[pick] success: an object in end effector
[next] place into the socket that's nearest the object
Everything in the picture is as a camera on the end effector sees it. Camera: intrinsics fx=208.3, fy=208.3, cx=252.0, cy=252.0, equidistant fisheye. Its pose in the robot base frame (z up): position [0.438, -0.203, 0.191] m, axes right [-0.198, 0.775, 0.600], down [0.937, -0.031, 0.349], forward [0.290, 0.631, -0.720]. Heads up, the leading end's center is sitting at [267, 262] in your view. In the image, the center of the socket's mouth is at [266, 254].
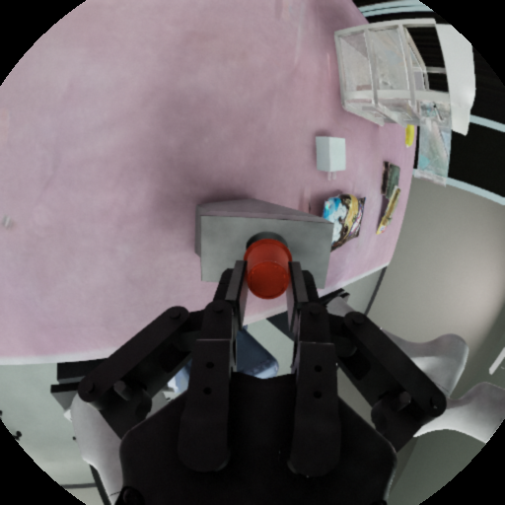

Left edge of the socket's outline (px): [243, 254]
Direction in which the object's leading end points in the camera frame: [0.07, -0.31, 0.95]
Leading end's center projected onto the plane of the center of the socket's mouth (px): [267, 254]
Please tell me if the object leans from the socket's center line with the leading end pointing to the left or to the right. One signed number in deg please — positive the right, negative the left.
0.2
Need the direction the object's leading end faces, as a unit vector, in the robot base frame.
[-0.02, 0.66, -0.75]
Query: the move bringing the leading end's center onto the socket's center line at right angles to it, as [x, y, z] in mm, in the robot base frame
[-0.2, -0.4, -0.4]
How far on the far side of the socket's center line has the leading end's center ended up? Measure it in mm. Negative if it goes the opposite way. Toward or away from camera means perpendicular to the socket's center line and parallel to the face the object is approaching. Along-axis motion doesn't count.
0.3
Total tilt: 1.4°
